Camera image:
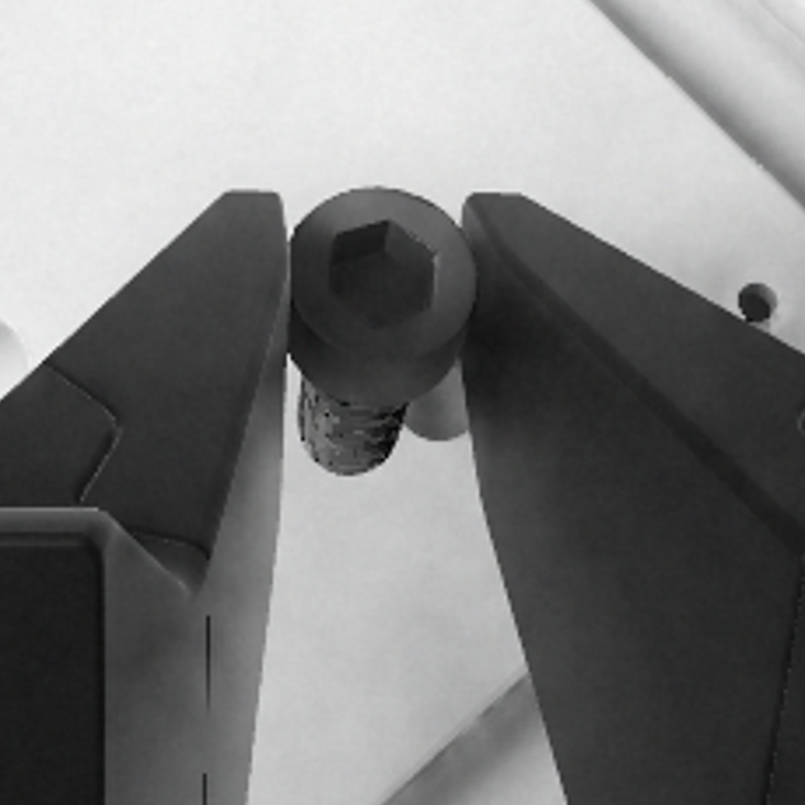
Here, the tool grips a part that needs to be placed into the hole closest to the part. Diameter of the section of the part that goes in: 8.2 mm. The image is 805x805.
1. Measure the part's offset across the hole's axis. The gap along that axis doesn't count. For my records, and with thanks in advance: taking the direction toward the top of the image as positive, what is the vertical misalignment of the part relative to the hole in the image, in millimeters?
-7 mm
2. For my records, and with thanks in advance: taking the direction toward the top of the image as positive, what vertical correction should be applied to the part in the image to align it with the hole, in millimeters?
+7 mm
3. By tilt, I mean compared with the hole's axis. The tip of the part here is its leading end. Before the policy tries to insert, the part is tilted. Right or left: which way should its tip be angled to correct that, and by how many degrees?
Right, 10 degrees
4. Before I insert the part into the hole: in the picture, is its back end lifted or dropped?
Lifted
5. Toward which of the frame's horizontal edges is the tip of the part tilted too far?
Toward the bottom edge
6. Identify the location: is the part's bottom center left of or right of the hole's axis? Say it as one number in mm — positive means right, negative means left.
-7
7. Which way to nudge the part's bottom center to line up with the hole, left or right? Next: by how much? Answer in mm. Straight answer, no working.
right, 7 mm
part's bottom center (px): (347, 424)
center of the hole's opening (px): (439, 392)
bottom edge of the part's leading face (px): (349, 476)
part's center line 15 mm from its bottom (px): (364, 349)
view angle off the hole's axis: 10 deg
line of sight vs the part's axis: 21 deg
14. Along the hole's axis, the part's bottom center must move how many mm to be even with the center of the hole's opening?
Can't tell exactly when looking along the axis: roughly 18 to 34 mm. A look from the side would help.
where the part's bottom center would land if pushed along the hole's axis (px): (369, 467)
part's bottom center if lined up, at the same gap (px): (430, 337)
